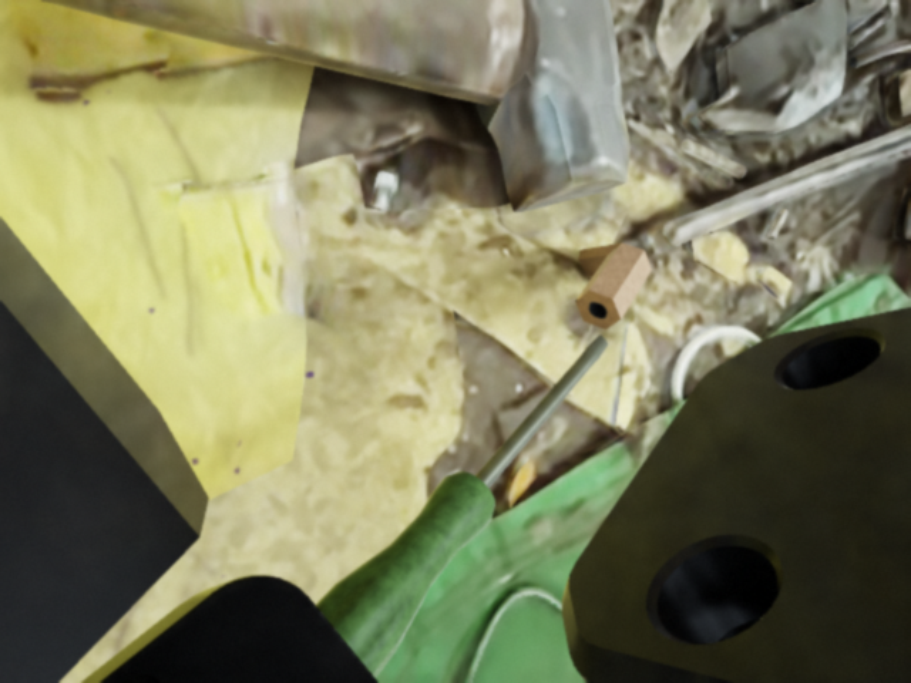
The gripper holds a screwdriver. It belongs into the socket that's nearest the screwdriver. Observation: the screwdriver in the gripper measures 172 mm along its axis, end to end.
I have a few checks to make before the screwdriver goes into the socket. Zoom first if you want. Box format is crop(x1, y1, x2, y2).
crop(510, 240, 660, 390)
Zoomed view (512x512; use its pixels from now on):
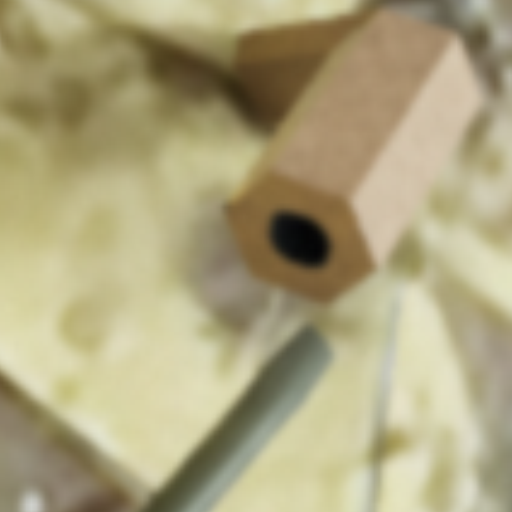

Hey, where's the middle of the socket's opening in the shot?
[299, 239]

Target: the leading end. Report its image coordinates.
[321, 339]

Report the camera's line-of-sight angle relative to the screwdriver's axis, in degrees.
45

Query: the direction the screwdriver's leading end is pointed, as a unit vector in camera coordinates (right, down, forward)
[0.60, -0.54, 0.59]

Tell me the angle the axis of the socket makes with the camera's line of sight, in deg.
44

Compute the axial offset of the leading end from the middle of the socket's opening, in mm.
9.5

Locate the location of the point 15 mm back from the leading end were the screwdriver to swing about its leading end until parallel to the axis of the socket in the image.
[259, 441]

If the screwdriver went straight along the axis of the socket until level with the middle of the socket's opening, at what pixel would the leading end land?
[358, 279]

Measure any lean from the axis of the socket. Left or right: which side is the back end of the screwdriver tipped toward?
Left

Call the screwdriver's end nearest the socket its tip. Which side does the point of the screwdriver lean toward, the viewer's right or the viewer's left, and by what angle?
The viewer's right, 6°
